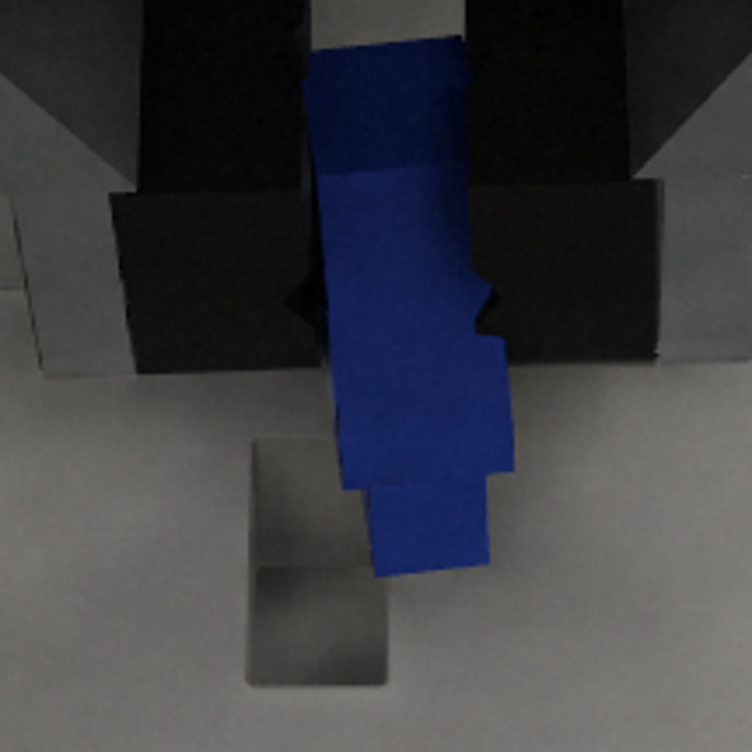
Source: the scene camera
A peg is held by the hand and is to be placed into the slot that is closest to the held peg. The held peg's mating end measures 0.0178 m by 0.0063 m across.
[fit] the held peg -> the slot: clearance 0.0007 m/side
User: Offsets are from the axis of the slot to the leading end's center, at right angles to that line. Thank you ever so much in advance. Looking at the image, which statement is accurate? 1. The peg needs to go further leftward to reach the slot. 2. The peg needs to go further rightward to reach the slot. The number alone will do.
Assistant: 1

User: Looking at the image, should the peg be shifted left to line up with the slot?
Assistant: Yes

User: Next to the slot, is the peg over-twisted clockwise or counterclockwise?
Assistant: counterclockwise

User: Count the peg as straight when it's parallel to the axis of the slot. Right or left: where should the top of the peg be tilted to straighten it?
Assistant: right

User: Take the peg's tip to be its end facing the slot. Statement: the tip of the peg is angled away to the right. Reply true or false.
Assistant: true

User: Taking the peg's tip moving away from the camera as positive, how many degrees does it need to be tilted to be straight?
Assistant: -6°

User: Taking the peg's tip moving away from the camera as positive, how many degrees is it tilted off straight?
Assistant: 6°

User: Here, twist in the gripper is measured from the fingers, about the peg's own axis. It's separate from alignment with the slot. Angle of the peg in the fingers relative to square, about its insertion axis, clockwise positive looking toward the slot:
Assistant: -7°

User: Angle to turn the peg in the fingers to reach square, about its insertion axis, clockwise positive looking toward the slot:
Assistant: +7°
